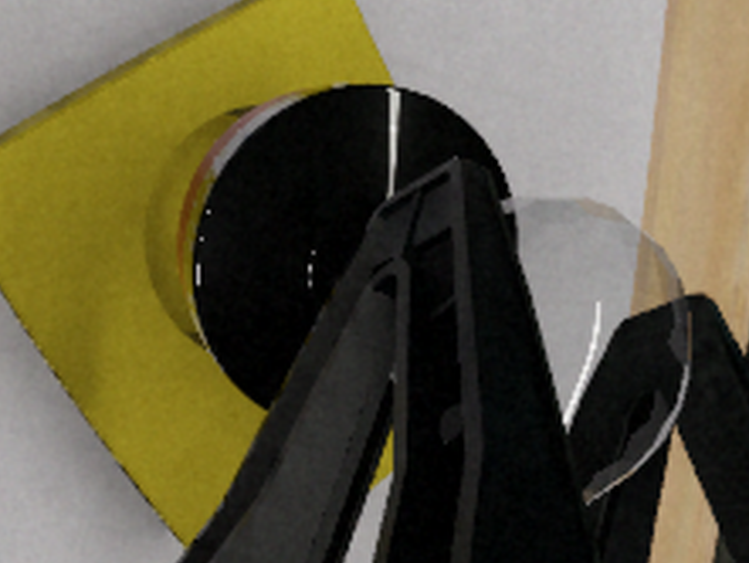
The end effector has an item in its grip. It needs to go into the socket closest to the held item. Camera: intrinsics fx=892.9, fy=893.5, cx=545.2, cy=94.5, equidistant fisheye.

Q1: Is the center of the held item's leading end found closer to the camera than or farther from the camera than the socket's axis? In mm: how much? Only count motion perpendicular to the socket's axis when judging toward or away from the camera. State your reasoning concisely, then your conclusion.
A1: Leading end at (327, 242), socket at (269, 236)
Gap along the axis ≈ 39.7 mm
Pushed straight in, it lands at (237, 224)
Its miss has a component of 33.9 px closer to the camera
Scale that way ≈ 4.57 px/mm
Offset = 33.9 / 4.57 = 7.4 mm
So: closer, 7.4 mm
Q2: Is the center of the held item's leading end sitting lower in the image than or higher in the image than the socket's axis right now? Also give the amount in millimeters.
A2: higher, 1.0 mm
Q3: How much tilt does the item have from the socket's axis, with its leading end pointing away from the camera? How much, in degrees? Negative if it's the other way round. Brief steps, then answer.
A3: Leading end at (327, 242)
50 mm back along its center line: (497, 333)
If it were straight, that would be at (530, 277)
The difference has a component of 20.2 px closer to the camera
At about 6.8 px/mm, that's 20.2 / 6.8 = 3.0 mm
Its back end leans asin(3.0 / 50) = 3° that way, so its leading end points farther from the camera
So: 3
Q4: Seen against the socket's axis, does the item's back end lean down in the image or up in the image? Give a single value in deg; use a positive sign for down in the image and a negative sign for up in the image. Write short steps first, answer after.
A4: Leading end at (327, 242)
50 mm back along its center line: (497, 333)
If it were straight, that would be at (530, 277)
The difference has a component of 60.7 px down in the image
At about 8.8 px/mm, that's 60.7 / 8.8 = 6.9 mm
Its back end leans asin(6.9 / 50) = 8° that way, so its leading end points up in the image
So: 8
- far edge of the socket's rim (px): (379, 257)
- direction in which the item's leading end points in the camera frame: [-0.58, -0.07, 0.81]
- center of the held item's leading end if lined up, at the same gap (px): (365, 255)
